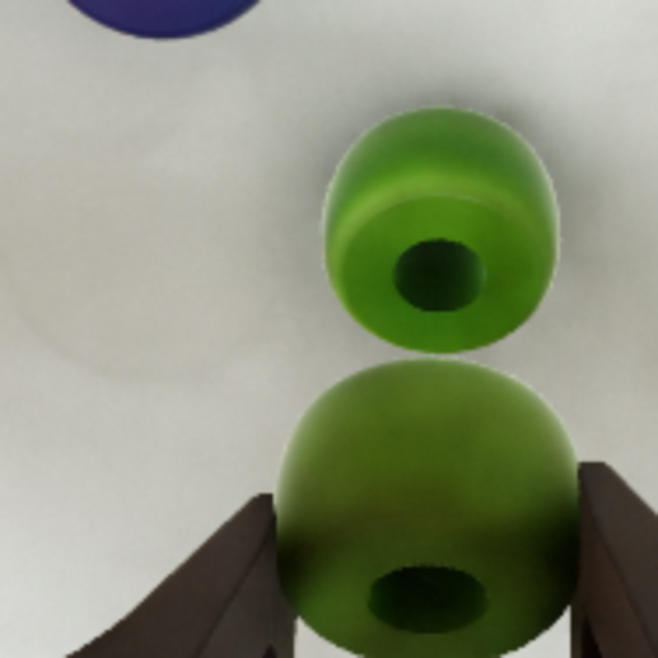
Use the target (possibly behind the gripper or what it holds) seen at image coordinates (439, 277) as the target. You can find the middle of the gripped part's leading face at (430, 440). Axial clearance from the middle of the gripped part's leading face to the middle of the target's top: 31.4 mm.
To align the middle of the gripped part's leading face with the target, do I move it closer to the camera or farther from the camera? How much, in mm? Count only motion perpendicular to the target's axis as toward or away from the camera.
farther, 4.4 mm

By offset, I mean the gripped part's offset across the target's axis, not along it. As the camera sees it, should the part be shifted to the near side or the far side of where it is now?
the far side

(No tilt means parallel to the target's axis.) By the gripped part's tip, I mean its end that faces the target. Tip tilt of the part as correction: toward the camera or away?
As correction, the tip should be tilted 5° away from the camera.

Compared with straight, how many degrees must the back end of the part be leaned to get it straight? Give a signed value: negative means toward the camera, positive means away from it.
-5°

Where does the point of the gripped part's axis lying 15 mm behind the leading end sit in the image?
(428, 568)

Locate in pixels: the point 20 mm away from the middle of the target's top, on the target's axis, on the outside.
(437, 394)

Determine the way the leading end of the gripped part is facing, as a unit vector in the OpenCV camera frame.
[0.04, -0.75, 0.66]

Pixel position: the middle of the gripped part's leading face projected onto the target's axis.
(435, 472)

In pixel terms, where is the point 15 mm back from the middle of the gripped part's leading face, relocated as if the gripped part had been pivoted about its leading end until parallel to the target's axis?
(427, 559)

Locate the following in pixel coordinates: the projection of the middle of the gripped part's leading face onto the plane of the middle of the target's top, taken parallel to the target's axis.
(436, 246)
